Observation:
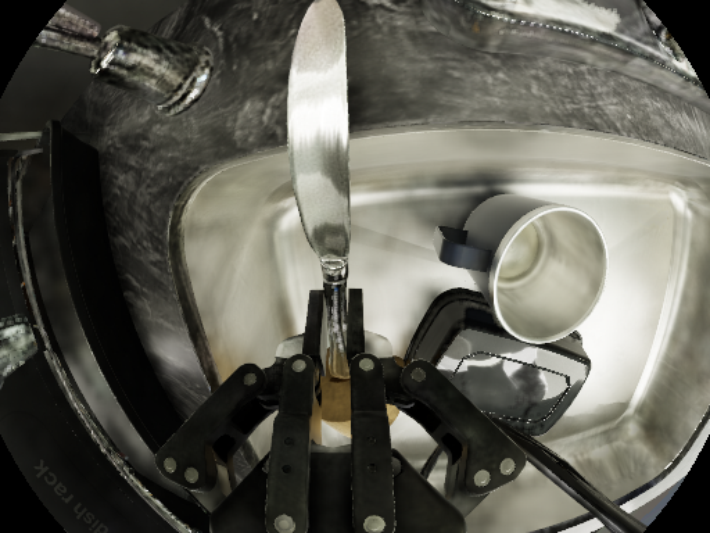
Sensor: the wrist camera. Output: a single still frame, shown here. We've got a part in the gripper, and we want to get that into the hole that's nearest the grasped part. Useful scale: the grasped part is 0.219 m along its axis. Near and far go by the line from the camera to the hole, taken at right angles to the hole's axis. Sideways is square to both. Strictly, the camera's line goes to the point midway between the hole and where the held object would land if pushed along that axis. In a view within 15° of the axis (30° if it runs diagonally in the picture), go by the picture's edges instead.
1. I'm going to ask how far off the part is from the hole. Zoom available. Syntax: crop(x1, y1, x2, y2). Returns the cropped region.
crop(230, 290, 370, 430)
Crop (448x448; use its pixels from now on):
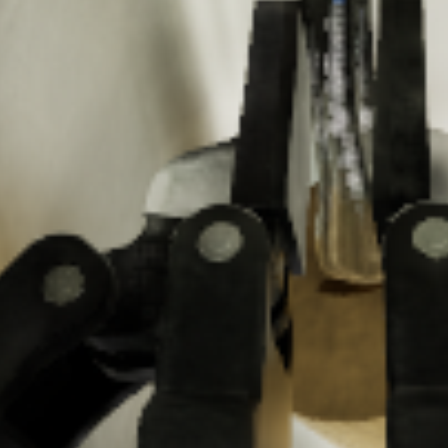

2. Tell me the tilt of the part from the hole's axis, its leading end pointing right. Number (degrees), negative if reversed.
-13

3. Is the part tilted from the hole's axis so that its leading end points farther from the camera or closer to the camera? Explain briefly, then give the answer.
Leading end at (368,281)
50 mm back along its center line: (355,178)
If it were straight, that would be at (274,168)
The difference has a component of 47.8 px closer to the camera
At about 3.63 px/mm, that's 47.8 / 3.63 = 13.2 mm
Its back end leans asin(13.2 / 50) = 15° that way, so its leading end points farther from the camera
Final answer: Farther

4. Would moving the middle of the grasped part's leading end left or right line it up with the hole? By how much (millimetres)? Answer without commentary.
1.8 mm left
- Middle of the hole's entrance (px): (359,281)
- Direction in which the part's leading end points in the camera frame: [0.02, 0.74, 0.67]
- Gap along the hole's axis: 1.7 mm
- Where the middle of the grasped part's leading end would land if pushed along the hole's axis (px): (371,284)
